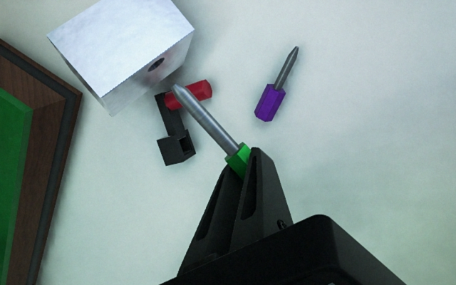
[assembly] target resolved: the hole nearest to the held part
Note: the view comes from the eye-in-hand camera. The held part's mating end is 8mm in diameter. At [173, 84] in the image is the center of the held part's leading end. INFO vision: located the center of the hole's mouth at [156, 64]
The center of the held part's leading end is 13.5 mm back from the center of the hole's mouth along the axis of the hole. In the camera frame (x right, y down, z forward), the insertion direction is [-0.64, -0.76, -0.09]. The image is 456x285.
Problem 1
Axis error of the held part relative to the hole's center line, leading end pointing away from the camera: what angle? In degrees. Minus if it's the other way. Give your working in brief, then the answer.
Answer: If it were straight, the held part would be seen about 81° from end-on
It's seen about 87° from end-on
Its back end leans 87 - 81 = 6° away from the camera, so its leading end points towards the camera
Answer: -6
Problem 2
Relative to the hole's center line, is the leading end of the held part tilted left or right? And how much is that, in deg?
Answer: Left, 3°
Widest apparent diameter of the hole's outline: 21 px
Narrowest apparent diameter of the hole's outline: 5 px
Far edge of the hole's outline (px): [157, 66]
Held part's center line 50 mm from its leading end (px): [238, 155]
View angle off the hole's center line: 77°
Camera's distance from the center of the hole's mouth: 17.1 cm
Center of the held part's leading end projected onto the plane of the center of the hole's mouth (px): [156, 64]
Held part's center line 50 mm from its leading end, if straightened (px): [236, 159]
